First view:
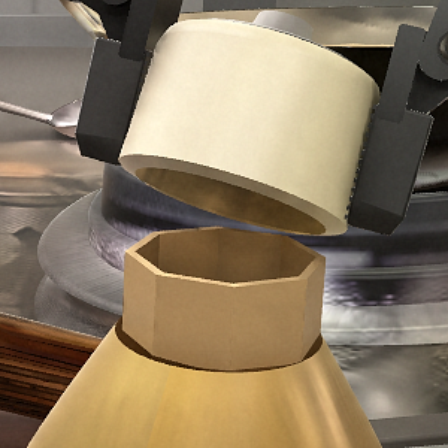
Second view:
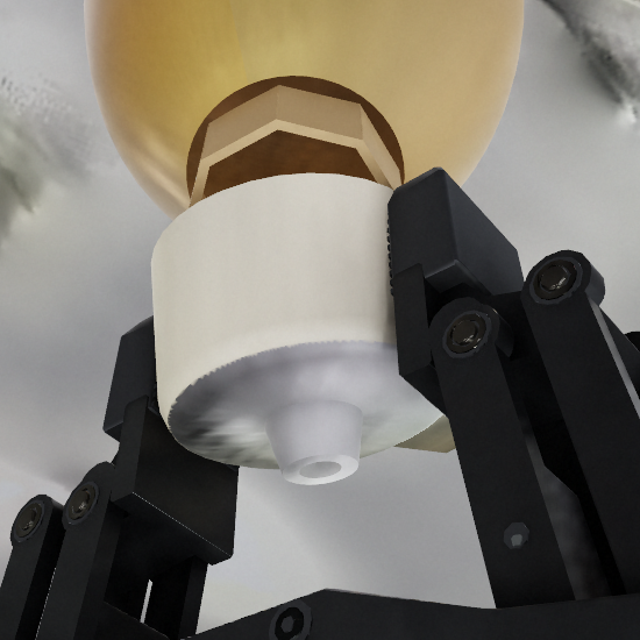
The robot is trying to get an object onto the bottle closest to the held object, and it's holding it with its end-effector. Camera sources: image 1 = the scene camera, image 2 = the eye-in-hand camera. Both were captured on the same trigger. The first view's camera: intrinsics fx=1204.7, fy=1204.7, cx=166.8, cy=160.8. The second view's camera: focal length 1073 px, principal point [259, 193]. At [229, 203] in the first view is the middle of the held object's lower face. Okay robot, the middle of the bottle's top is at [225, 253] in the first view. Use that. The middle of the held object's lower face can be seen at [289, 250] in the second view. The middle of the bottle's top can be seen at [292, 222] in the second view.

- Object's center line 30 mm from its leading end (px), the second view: [317, 463]
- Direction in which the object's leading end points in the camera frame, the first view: [-0.30, 0.94, -0.17]

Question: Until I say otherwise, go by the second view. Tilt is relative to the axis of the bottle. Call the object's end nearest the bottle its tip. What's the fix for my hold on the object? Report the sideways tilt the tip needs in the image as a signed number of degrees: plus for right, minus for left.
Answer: 8°

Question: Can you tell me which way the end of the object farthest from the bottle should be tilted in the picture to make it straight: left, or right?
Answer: Left
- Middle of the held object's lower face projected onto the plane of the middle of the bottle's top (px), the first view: [226, 254]
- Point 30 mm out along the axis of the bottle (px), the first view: [236, 64]
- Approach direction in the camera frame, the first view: [-0.04, 0.97, 0.22]
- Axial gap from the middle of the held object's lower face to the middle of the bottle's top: 8.3 mm
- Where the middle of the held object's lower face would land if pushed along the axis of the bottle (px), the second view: [290, 221]

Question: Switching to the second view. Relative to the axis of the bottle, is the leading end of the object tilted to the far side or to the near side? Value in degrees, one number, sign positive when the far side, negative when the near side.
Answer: -26

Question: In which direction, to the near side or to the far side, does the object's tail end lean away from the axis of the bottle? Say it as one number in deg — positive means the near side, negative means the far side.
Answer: -26
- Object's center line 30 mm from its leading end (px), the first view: [284, 26]
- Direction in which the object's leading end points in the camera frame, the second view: [-0.09, -0.80, 0.60]
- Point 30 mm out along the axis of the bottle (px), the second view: [287, 345]

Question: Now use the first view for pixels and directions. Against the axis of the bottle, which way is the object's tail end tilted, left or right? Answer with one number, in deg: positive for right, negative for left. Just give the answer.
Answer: +14

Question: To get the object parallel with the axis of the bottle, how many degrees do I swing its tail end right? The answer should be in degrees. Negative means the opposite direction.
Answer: -14
